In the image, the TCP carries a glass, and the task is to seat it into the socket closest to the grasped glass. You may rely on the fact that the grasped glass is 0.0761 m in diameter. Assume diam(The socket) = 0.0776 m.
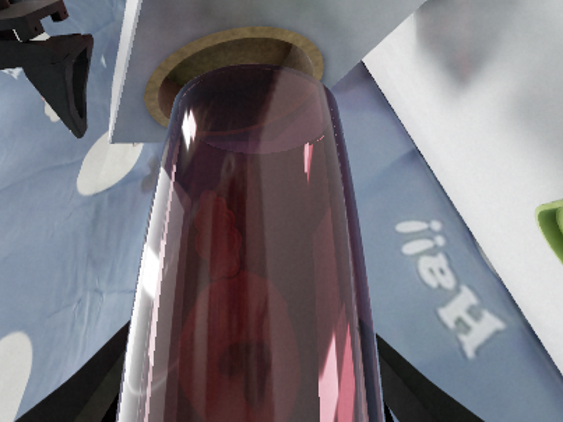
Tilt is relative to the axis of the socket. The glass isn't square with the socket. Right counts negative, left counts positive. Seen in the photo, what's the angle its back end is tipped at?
14°

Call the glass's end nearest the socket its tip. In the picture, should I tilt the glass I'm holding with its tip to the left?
Yes

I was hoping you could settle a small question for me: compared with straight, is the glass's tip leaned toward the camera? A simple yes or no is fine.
No

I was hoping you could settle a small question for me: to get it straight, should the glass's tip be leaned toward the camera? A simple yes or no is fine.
Yes

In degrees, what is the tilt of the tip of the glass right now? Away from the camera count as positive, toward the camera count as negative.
+7°

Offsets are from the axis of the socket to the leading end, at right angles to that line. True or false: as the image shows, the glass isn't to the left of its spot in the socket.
True

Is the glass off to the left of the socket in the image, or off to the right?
It's off to the right.
